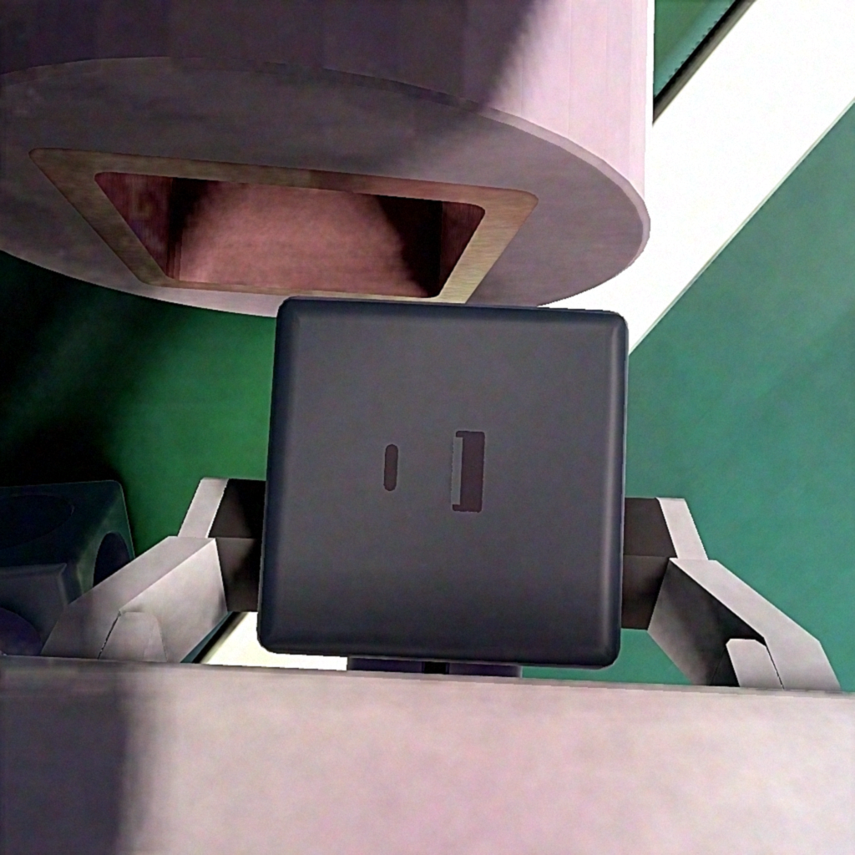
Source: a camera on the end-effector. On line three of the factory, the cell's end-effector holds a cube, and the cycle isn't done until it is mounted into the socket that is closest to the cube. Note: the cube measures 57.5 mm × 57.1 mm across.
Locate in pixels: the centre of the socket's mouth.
(301, 248)
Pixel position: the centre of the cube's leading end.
(449, 330)
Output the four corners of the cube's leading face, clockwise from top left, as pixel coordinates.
(283, 287), (625, 303), (565, 360), (328, 349)
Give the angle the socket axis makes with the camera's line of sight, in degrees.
73
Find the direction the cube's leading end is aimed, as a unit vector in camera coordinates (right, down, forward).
[0.05, -1.00, 0.08]
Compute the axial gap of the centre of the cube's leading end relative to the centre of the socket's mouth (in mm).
11.6
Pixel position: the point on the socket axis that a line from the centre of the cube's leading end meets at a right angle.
(297, 311)
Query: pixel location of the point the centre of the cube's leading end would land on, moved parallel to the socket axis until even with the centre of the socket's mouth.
(452, 272)
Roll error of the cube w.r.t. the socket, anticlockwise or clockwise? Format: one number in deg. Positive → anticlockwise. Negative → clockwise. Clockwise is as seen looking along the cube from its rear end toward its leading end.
+8
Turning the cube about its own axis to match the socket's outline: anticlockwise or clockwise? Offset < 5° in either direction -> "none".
Clockwise
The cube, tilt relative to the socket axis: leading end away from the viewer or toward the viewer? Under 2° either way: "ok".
ok
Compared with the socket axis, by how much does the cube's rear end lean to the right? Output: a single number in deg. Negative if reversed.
0
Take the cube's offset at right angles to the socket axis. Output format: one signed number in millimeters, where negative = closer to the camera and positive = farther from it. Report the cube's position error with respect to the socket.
9.0
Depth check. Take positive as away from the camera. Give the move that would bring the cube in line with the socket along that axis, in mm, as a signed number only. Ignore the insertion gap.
-9.0
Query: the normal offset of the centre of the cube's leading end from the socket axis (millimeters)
29.9
